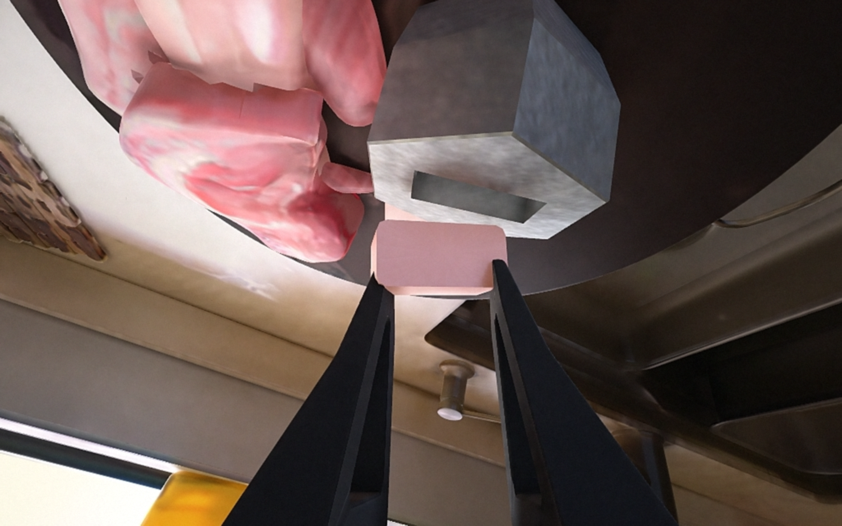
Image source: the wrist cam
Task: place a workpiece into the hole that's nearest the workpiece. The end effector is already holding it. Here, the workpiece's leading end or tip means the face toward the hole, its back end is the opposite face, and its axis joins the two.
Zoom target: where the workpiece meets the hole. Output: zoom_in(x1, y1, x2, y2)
zoom_in(220, 50, 610, 440)
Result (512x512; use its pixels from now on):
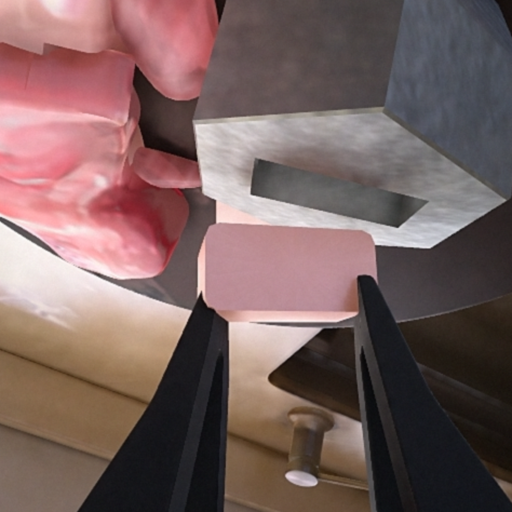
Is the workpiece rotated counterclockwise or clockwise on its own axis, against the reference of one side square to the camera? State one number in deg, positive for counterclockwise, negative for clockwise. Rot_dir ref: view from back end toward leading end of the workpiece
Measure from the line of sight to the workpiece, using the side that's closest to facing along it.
-15
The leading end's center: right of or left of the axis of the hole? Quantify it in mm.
Left, 9.8 mm
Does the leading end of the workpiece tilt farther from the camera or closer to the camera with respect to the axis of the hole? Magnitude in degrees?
Closer, 1°
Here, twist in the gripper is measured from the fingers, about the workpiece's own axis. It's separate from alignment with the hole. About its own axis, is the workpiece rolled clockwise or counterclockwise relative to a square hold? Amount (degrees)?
Clockwise, 17°
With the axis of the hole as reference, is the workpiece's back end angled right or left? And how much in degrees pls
Right, 14°
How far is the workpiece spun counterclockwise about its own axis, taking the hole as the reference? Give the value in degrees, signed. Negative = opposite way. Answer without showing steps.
-8
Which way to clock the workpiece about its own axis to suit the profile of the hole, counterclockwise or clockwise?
Counterclockwise
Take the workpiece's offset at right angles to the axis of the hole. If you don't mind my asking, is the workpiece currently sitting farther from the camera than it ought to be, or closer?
farther
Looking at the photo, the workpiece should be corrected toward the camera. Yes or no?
Yes
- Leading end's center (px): (281, 239)
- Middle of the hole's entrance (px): (332, 197)
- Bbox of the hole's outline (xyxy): [249, 157, 430, 229]
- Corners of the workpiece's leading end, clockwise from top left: (207, 221), (372, 229), (339, 253), (199, 247)
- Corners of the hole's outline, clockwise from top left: (254, 157), (430, 200), (396, 229), (249, 194)
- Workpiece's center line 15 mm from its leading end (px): (283, 300)
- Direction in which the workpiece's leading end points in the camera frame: [-0.02, -0.98, 0.20]
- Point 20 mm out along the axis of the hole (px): (316, 276)
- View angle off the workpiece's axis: 73°
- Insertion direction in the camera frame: [0.22, -0.95, 0.21]
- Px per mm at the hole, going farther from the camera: 1.7
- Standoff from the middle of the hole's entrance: 12.1 mm
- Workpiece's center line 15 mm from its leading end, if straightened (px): (268, 298)
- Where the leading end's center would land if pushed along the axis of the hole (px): (291, 193)
